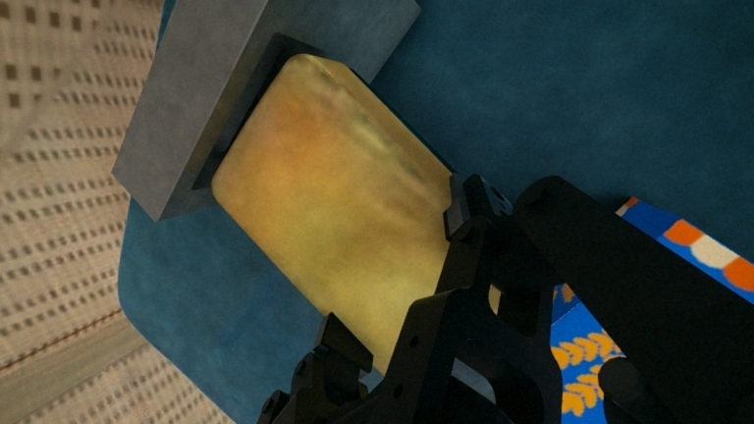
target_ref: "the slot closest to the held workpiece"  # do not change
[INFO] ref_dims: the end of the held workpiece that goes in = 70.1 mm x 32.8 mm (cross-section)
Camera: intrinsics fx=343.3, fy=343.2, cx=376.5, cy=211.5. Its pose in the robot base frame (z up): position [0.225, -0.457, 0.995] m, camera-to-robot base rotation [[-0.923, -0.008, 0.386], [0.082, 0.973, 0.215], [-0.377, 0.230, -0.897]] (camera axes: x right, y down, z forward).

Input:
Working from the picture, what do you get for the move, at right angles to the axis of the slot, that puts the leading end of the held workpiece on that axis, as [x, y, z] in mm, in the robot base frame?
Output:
[2.5, 2.5, -0.3]
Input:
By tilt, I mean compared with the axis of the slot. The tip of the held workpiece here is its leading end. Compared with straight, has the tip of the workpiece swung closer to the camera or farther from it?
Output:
closer
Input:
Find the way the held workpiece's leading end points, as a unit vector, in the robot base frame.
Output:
[0.66, -0.75, 0.06]
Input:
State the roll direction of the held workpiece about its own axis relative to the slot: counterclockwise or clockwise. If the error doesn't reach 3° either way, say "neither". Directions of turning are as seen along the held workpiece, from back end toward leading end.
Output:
neither
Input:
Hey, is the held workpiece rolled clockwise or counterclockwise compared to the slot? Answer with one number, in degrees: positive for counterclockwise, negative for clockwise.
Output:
1
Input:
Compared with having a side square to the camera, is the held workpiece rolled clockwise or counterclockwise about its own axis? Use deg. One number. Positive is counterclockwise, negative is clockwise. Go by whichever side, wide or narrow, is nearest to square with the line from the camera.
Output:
29
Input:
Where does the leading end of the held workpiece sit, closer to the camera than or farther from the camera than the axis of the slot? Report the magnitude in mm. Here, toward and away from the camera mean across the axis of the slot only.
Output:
closer, 1.9 mm
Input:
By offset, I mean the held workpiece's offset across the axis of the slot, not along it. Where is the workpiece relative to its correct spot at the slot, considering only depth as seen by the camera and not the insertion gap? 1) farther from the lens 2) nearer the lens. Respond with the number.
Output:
2
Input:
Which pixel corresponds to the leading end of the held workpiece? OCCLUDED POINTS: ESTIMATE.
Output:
(270, 122)
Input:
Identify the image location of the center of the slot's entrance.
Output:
(259, 121)
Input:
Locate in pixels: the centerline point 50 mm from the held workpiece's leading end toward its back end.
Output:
(358, 213)
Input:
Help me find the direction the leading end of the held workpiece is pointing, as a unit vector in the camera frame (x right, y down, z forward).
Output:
[-0.69, -0.72, 0.04]
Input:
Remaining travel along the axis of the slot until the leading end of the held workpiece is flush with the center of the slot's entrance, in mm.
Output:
4.5 mm
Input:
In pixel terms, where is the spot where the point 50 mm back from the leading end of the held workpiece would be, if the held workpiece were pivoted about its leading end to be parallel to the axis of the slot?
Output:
(358, 210)
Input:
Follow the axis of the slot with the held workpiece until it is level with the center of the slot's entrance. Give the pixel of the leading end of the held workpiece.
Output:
(263, 114)
